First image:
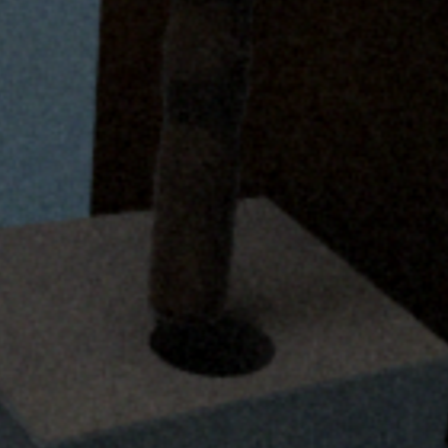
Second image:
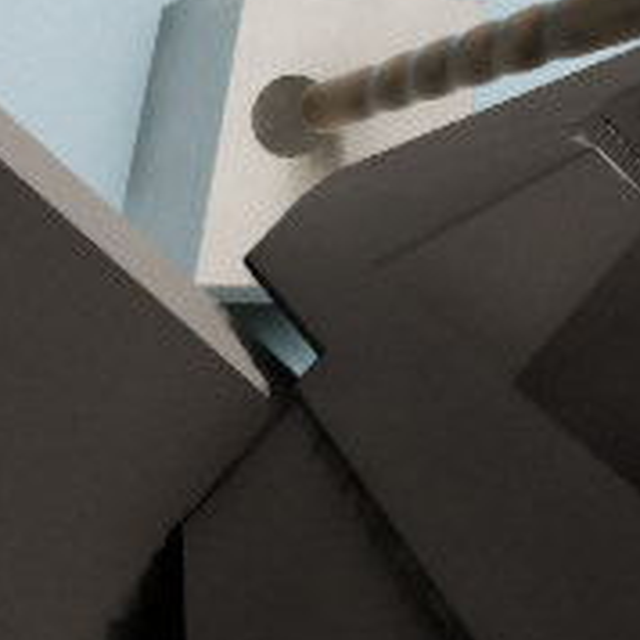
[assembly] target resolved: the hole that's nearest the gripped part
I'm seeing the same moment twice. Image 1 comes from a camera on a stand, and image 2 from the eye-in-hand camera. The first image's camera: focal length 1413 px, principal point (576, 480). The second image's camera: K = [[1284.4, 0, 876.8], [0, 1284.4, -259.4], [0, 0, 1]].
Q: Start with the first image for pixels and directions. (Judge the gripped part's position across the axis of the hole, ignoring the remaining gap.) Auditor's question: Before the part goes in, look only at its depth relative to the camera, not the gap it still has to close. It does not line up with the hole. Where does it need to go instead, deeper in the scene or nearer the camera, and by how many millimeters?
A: Nearer the camera, 2.3 mm
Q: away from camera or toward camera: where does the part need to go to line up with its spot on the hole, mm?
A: toward camera, 2.3 mm
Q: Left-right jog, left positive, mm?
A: -2.8 mm
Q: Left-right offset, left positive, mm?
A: 2.8 mm
